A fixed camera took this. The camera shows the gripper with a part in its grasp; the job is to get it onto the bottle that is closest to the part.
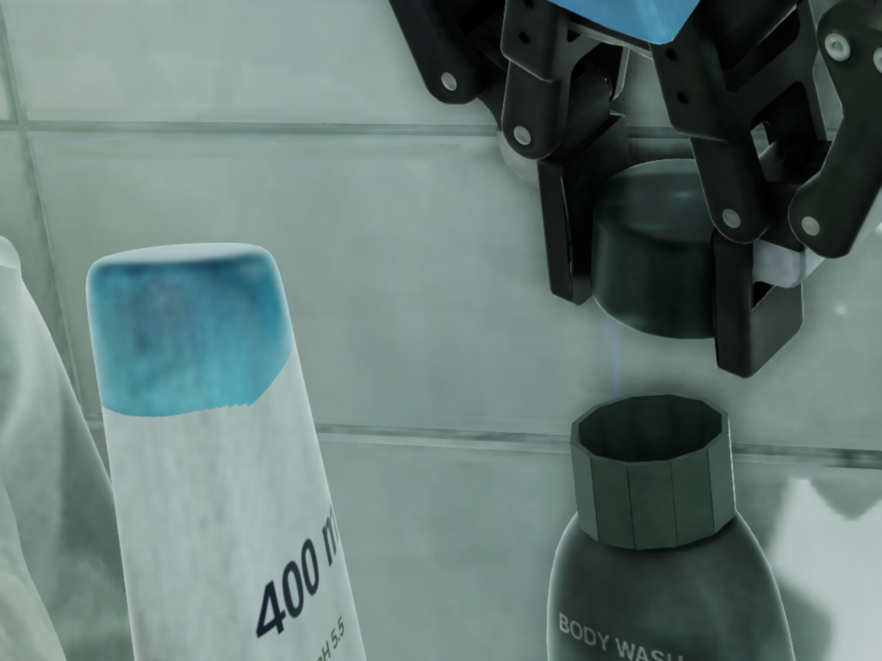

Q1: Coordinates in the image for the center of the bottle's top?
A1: (649, 427)

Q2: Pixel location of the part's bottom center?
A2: (680, 295)

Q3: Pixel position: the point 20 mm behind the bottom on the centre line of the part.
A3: (684, 213)

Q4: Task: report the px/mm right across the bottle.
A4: 4.9

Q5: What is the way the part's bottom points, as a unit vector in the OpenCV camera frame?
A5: [0.01, 0.83, 0.56]

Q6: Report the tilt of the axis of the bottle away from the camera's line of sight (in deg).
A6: 63°

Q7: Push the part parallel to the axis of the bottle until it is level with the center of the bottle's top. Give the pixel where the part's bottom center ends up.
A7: (689, 389)

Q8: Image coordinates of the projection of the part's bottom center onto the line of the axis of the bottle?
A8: (639, 332)

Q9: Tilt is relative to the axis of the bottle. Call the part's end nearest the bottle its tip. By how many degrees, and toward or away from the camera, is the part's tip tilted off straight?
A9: 9 degrees, away from the camera.

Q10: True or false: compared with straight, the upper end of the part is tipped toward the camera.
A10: True

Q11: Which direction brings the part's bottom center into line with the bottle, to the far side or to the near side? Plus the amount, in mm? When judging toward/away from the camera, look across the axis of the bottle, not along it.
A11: near side, 15.4 mm

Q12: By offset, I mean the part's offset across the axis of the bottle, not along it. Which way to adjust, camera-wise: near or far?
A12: Near.

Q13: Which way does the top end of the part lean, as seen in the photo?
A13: Right

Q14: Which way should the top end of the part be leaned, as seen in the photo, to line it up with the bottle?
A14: Left

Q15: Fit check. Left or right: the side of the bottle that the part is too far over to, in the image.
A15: Right

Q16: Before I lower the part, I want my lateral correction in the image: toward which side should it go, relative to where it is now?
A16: The left.

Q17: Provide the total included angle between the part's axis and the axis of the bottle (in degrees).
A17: 11°
